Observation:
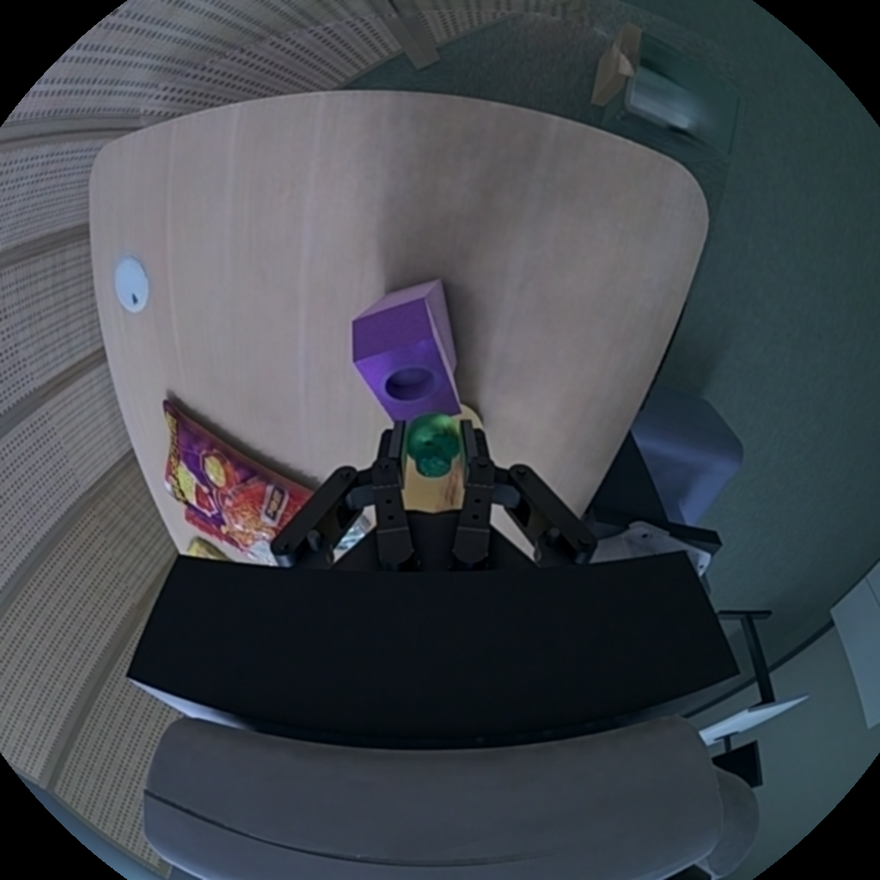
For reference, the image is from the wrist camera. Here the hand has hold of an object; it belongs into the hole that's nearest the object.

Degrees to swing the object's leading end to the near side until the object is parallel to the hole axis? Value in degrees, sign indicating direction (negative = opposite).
10.7
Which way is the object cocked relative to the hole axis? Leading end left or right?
Right
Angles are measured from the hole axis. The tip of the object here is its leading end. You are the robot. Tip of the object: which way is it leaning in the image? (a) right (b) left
a
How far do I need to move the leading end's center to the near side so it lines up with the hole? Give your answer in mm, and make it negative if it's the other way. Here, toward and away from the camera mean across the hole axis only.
0.6
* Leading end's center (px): x=433, y=430
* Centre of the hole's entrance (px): x=410, y=385
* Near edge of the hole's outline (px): x=407, y=368
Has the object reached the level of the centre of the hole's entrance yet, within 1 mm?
No
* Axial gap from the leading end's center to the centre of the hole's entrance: 37.0 mm
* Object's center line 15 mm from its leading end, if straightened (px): x=437, y=451
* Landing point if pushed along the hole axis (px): x=424, y=383
